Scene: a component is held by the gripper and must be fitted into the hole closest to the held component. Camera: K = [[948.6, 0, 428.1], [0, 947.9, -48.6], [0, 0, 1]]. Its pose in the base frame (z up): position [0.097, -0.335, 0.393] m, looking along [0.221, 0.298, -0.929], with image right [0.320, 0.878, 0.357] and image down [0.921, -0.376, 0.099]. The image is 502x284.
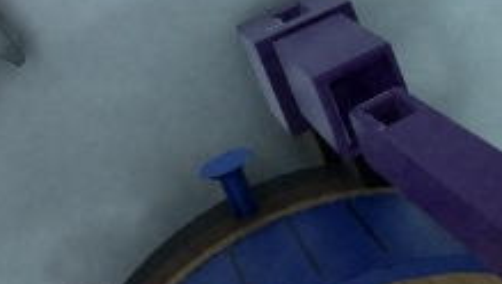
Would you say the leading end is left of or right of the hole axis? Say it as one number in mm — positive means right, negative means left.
-1.5
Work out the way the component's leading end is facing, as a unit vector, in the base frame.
[-0.06, -0.07, -1.00]
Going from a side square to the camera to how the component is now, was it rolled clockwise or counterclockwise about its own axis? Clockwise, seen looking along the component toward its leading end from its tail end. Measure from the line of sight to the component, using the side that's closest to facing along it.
clockwise
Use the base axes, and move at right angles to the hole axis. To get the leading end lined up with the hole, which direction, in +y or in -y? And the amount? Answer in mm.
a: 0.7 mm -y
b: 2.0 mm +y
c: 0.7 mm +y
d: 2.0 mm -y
b
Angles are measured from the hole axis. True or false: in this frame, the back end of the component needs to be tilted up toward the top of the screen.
True
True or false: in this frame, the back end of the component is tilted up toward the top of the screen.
False
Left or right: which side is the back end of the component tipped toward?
Right
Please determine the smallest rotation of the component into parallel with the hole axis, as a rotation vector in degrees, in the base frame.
[4, -4, 0]
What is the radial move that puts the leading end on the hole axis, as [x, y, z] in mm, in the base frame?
[-1.2, 2.0, 0.0]
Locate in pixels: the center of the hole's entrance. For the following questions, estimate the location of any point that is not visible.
(367, 101)
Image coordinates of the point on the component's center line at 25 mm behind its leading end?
(412, 146)
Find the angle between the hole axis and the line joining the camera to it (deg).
23 degrees
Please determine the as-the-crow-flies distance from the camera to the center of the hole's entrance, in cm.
27.7 cm
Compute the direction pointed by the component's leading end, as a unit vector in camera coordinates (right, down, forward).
[-0.44, -0.13, 0.89]
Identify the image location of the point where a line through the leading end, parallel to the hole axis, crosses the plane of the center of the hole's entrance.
(362, 108)
